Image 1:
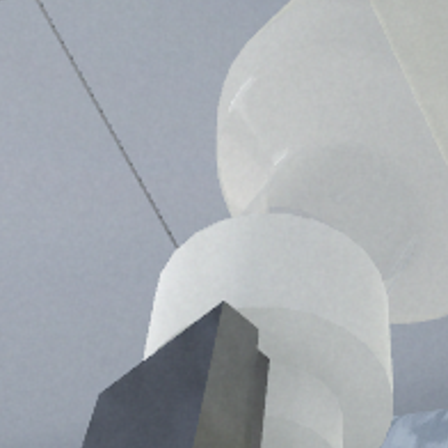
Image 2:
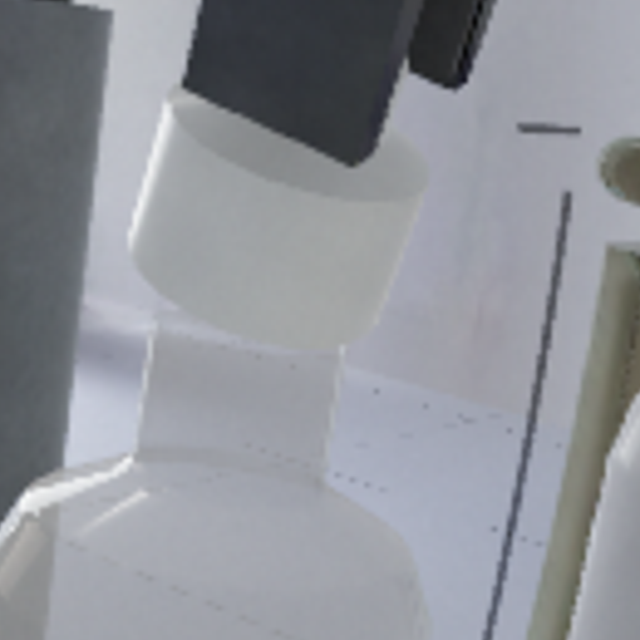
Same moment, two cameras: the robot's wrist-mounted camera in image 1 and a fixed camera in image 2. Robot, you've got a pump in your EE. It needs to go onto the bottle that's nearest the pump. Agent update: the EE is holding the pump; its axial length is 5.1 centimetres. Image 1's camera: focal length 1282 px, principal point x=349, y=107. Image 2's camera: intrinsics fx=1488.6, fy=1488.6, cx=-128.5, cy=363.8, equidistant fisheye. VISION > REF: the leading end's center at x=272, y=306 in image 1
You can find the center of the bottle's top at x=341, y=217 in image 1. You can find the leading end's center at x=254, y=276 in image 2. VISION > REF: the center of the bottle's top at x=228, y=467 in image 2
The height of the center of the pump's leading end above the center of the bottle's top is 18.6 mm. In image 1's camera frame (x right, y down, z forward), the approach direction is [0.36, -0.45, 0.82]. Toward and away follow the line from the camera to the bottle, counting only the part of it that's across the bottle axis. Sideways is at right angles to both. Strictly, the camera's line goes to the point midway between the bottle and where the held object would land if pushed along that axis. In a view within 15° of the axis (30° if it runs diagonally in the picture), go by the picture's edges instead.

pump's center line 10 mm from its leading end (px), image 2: x=281, y=182
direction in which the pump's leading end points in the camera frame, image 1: [0.02, -0.52, 0.86]
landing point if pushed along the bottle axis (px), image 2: x=225, y=465
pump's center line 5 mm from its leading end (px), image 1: x=268, y=337
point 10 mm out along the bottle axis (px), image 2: x=244, y=367
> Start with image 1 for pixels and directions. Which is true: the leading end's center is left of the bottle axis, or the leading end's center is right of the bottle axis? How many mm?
left, 1 mm
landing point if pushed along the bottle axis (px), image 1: x=336, y=215
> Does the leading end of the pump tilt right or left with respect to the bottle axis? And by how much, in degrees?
left, 19°
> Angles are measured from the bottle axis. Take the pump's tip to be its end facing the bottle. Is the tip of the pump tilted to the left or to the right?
The tip is tilted to the left.
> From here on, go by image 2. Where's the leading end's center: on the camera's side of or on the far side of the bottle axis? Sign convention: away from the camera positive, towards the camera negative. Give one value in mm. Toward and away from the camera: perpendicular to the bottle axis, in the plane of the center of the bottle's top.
1
